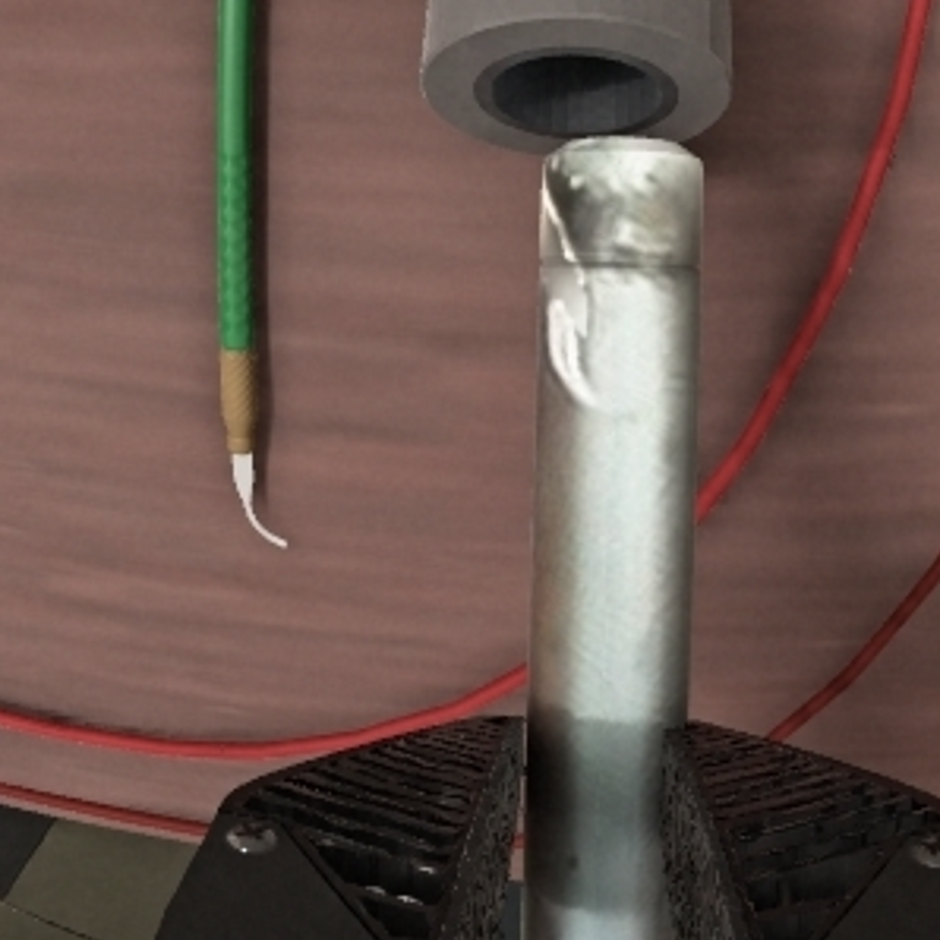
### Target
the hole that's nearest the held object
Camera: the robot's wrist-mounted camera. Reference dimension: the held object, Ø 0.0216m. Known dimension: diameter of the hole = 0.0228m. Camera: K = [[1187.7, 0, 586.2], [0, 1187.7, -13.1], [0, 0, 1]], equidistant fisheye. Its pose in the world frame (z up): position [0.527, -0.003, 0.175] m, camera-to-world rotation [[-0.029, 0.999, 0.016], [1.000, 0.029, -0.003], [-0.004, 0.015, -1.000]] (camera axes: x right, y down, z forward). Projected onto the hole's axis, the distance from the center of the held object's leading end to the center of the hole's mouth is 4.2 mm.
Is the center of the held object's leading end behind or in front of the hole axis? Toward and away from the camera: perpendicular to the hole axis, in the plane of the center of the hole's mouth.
behind
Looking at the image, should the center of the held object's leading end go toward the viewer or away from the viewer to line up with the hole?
toward
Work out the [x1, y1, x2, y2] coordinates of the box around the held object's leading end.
[552, 134, 695, 154]
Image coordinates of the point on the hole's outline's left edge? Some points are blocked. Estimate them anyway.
(489, 94)
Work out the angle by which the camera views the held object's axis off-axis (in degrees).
82°
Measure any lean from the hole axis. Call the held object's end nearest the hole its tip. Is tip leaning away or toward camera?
toward
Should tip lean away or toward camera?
away
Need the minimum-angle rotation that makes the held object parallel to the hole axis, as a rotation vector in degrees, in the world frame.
[0, -17, 0]
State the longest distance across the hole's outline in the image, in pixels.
172 px
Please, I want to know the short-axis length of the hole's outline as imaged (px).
78 px
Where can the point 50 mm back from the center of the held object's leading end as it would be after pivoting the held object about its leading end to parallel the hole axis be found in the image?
(617, 517)
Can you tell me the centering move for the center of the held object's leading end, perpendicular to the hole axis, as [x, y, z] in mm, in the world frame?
[-3.3, -6.6, 5.1]
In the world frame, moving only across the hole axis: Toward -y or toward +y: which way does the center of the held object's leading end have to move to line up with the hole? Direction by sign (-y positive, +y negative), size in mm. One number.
6.6
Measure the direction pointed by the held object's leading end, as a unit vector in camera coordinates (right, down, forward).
[0.03, -0.96, 0.27]
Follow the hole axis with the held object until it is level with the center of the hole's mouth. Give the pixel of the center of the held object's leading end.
(624, 117)
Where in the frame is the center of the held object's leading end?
(623, 145)
